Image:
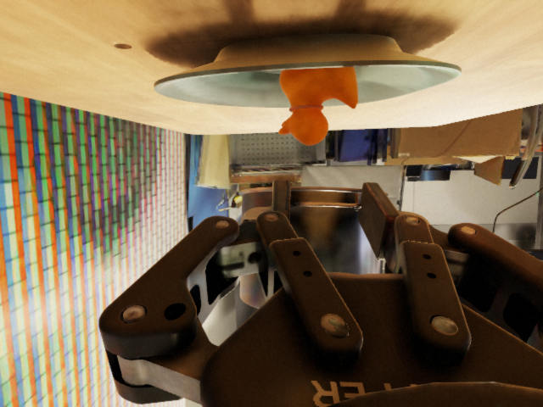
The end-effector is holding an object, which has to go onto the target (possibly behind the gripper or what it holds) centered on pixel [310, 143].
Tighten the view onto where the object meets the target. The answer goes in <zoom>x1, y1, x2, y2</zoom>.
<zoom>190, 130, 400, 340</zoom>
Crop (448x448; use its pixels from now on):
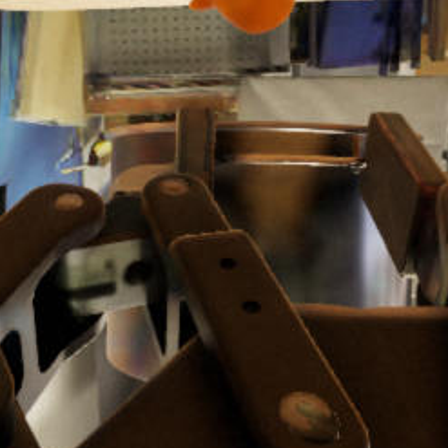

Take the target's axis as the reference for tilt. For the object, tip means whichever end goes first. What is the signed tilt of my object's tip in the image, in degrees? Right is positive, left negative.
2°

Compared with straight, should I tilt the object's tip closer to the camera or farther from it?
Closer to the camera.

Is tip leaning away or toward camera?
away
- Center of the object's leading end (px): [259, 135]
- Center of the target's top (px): [257, 29]
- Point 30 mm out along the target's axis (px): [258, 127]
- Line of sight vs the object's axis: 85 degrees
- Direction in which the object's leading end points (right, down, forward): [0.02, -1.00, 0.05]
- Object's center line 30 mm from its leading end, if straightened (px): [260, 230]
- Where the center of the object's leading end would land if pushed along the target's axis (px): [257, 29]
